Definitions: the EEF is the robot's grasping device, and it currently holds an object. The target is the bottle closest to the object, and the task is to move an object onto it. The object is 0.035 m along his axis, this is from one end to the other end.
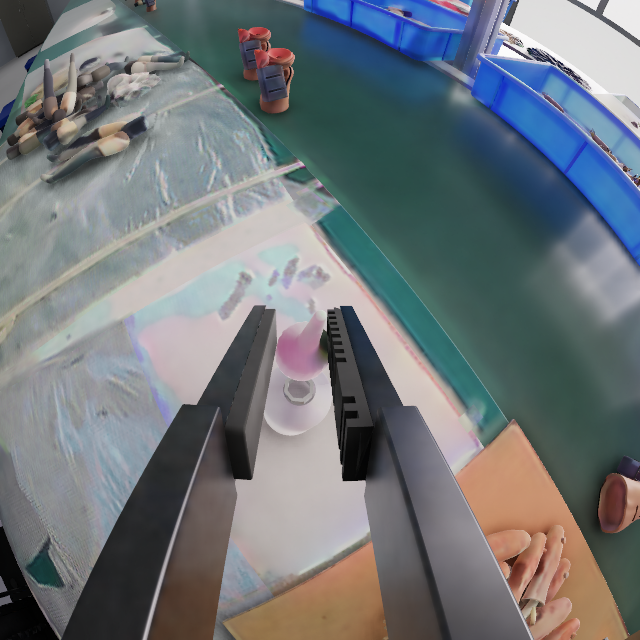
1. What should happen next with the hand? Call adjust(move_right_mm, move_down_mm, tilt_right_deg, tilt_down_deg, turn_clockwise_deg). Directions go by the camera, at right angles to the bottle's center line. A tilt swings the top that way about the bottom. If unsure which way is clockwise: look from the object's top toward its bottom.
adjust(-0.7, 2.6, -6, -2, 0)

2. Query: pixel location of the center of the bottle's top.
(298, 387)

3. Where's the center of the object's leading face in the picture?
(300, 355)

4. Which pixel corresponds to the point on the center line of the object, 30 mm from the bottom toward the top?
(315, 322)

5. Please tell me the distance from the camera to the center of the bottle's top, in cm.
13.8 cm

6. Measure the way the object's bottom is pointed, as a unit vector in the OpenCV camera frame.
[-0.17, 0.36, 0.92]

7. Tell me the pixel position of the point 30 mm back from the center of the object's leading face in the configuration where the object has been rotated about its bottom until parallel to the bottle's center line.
(300, 316)

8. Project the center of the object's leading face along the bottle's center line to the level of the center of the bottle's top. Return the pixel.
(300, 381)
